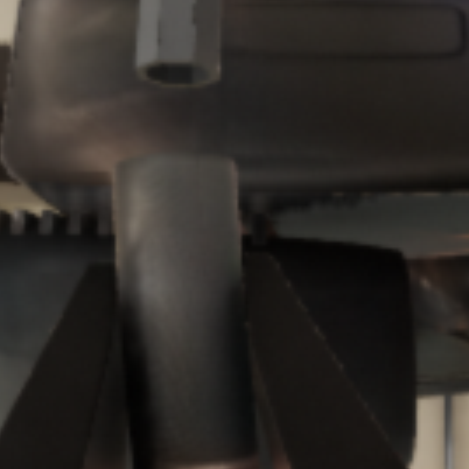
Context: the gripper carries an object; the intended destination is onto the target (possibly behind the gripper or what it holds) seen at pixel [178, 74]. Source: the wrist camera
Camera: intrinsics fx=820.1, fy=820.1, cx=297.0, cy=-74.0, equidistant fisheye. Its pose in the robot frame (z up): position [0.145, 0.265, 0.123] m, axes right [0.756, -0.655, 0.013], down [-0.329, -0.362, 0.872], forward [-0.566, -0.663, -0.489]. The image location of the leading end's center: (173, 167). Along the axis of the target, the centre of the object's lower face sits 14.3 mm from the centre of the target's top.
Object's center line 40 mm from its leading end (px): (195, 455)
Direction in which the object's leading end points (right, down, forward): [-0.10, -0.87, 0.48]
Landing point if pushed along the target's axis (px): (177, 70)
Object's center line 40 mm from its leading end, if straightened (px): (168, 455)
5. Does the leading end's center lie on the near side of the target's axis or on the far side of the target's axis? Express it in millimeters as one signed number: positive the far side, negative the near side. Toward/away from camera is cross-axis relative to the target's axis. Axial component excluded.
-2
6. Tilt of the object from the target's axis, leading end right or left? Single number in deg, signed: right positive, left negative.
-5
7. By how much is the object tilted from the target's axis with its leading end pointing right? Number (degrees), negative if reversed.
-5
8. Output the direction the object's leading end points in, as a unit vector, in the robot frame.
[-0.06, 0.06, -1.00]
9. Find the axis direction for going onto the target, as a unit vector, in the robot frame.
[0.00, 0.00, -1.00]
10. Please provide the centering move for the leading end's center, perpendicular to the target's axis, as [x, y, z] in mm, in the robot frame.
[-1.4, -1.3, 0.0]
